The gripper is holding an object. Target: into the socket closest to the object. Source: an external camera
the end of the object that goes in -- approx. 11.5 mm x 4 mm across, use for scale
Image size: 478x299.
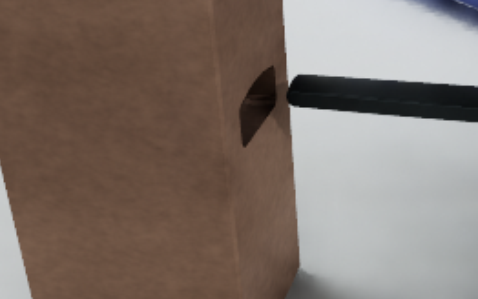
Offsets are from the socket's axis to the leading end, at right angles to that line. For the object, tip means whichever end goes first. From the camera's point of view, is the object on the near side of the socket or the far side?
The far side.

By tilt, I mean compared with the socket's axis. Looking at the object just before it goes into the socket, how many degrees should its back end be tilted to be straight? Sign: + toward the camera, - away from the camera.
+11°

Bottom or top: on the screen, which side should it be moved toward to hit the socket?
bottom

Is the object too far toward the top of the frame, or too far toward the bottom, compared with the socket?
Too far toward the top
